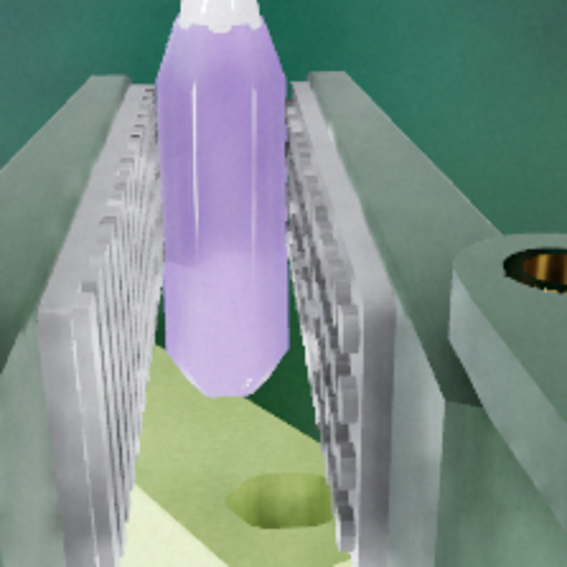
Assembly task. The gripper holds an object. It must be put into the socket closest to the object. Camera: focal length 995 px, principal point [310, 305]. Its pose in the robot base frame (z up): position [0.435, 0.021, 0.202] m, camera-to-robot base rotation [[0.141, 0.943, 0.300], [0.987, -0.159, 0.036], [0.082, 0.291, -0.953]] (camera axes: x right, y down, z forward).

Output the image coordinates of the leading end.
[228, 378]
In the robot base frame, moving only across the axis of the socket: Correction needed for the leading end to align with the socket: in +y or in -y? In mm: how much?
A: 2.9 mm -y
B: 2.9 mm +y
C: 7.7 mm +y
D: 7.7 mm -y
C
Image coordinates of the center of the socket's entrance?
[286, 499]
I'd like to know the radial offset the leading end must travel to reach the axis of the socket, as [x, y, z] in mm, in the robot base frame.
[1.1, 7.7, 0.5]
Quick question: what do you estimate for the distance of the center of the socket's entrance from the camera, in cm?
14.4 cm
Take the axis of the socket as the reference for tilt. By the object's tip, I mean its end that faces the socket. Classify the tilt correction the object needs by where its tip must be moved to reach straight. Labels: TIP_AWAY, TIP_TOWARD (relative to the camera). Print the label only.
TIP_TOWARD
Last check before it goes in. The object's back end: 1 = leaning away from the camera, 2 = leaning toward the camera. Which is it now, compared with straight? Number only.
2
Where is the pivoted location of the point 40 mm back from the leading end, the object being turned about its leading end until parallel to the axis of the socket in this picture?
[219, 78]
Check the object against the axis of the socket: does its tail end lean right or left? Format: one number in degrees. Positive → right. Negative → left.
1
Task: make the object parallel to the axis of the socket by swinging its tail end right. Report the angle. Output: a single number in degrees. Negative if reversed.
-1
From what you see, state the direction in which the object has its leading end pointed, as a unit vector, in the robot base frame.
[0.98, -0.14, -0.16]
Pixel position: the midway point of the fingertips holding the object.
[222, 175]
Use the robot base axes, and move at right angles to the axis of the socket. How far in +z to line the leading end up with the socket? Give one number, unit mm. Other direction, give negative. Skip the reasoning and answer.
0.5
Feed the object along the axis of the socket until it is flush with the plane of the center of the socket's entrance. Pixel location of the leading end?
[232, 499]
